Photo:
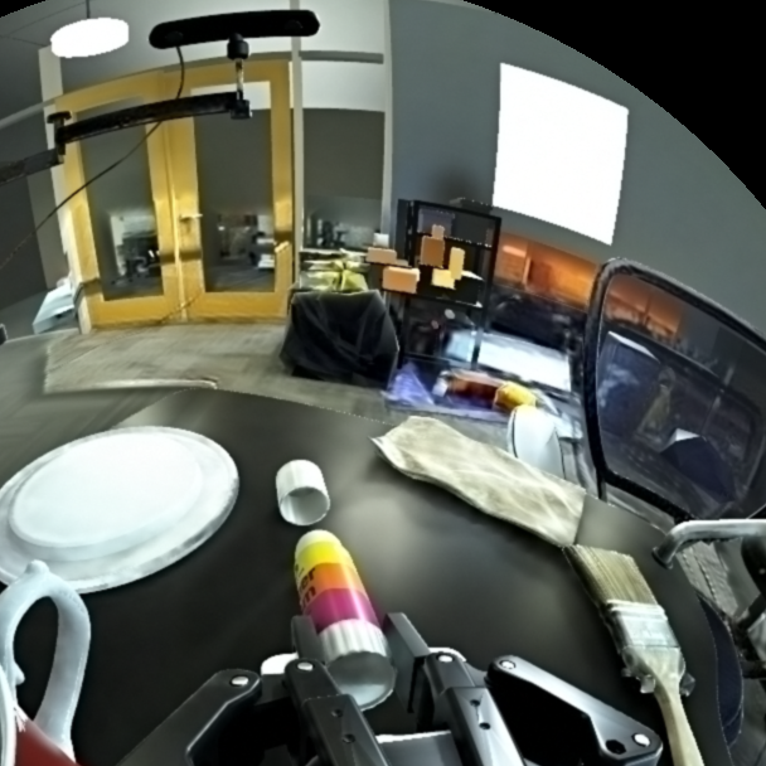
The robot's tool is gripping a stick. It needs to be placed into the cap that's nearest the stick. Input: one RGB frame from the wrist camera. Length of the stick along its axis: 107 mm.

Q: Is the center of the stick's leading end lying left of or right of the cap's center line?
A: right
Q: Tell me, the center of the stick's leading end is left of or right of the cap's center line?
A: right
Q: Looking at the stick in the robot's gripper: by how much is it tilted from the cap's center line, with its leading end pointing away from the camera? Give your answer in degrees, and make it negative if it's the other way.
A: 17
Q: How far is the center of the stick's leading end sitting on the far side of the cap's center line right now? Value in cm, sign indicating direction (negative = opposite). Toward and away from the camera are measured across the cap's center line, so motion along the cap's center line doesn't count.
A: 0.33
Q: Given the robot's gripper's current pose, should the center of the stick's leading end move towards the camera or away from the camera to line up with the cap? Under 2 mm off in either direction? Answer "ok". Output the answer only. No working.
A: towards
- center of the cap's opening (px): (304, 505)
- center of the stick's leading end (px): (317, 549)
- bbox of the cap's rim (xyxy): [281, 486, 328, 524]
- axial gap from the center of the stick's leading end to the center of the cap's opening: 3.63 cm
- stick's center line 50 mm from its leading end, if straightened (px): (331, 621)
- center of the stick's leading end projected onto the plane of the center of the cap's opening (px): (309, 509)
